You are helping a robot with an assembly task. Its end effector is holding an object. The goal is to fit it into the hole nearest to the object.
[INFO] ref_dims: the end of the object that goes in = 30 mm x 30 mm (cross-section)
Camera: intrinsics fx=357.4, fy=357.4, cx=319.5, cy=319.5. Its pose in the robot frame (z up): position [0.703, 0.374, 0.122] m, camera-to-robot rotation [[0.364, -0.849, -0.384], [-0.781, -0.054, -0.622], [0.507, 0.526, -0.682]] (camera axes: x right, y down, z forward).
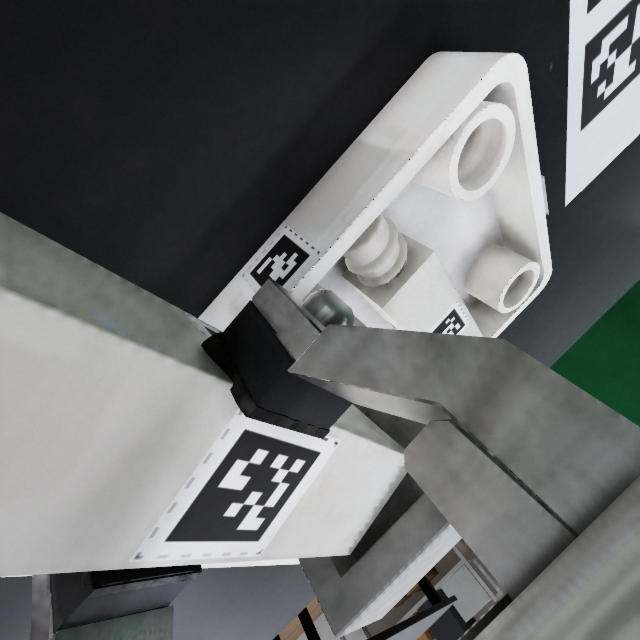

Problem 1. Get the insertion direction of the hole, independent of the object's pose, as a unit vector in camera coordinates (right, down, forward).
[0.55, 0.42, 0.73]
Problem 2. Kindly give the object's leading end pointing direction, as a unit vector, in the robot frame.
[-0.43, -0.90, 0.03]
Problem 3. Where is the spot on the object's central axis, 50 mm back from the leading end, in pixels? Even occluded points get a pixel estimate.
(210, 430)
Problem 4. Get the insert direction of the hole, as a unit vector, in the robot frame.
[-0.43, -0.90, 0.00]
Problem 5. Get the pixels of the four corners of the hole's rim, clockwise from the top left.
(354, 395), (431, 485), (341, 578), (283, 471)
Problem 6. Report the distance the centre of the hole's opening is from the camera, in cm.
11.4 cm
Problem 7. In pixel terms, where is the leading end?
(346, 467)
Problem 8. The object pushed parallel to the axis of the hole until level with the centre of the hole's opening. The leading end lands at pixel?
(351, 468)
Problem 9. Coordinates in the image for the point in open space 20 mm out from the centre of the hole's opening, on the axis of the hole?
(309, 470)
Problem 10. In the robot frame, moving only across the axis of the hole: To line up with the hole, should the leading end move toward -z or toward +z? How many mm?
+z, 1.2 mm
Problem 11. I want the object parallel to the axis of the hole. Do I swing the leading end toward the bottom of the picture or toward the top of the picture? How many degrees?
up, 1°
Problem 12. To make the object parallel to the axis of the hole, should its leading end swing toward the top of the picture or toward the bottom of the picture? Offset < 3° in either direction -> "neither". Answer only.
neither
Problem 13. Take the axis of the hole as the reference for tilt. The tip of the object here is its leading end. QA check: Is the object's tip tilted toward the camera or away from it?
The tip is tilted 2° toward the camera.
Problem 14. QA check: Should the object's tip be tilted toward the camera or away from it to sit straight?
The tip should be tilted 2° away from the camera.
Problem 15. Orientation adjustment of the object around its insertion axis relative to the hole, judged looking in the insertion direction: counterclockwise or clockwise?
clockwise
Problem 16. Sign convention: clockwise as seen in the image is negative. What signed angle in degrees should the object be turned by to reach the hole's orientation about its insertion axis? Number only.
-9
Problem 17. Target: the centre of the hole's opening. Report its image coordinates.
(348, 477)
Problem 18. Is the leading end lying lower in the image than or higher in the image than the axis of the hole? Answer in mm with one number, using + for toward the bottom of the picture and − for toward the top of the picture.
-2.6
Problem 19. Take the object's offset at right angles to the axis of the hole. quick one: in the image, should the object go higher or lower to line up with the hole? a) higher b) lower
b
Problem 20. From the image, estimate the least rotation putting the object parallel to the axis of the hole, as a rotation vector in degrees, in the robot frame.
[2, -1, 0]
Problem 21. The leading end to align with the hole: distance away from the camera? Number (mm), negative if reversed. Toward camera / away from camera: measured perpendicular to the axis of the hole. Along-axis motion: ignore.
0.6
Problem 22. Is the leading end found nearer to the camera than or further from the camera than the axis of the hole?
nearer
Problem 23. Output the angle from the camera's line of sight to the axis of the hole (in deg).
30°
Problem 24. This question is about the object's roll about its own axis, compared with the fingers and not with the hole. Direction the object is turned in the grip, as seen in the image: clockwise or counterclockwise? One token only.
counterclockwise
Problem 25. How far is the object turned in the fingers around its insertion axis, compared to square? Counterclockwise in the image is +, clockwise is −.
8°
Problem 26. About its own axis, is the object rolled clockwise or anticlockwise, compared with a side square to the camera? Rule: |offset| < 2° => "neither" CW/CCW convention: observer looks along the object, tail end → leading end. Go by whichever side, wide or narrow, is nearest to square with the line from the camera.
clockwise
